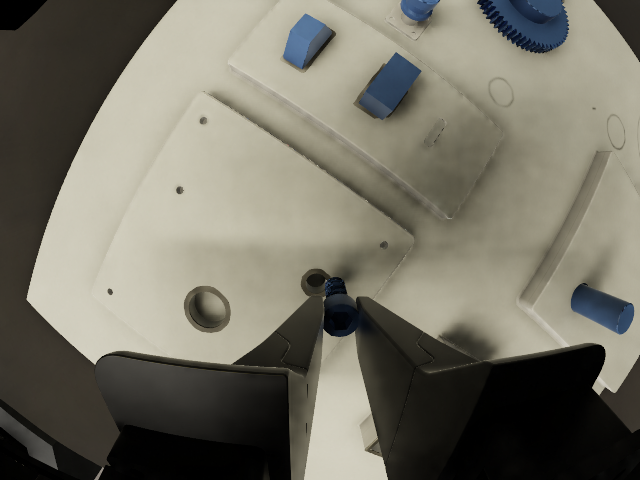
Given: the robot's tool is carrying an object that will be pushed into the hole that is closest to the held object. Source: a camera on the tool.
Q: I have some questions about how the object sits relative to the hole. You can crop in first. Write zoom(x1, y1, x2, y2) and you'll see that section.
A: zoom(300, 240, 400, 340)
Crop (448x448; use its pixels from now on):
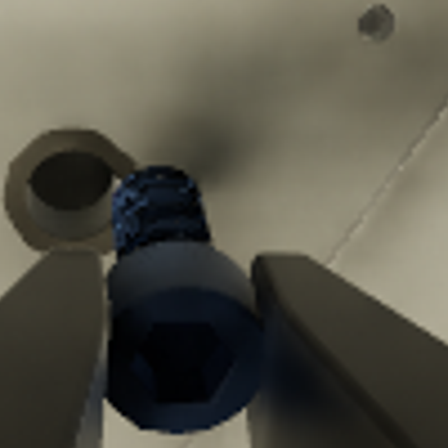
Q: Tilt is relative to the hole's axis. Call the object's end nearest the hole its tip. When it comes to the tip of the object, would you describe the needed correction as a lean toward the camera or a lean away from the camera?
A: Away
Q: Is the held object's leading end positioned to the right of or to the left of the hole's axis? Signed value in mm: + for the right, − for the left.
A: 7
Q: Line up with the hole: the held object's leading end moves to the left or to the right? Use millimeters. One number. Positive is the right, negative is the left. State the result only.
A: -7
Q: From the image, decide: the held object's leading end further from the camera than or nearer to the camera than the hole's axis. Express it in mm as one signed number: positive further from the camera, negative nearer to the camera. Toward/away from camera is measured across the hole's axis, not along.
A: 1
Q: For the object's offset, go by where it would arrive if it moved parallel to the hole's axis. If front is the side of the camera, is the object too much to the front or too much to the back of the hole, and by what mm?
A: Too much to the back, 1 mm.
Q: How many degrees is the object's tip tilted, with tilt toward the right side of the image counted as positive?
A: 2°
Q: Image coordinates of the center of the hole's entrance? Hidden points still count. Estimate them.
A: (73, 196)
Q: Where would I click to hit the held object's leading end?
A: (156, 203)
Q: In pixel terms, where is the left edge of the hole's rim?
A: (25, 205)
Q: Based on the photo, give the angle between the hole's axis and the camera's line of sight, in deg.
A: 17
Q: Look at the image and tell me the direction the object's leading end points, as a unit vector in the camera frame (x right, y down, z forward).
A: [-0.03, -0.28, 0.96]
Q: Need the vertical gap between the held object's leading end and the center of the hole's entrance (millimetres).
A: 2
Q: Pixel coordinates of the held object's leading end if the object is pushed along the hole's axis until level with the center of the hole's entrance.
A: (154, 196)
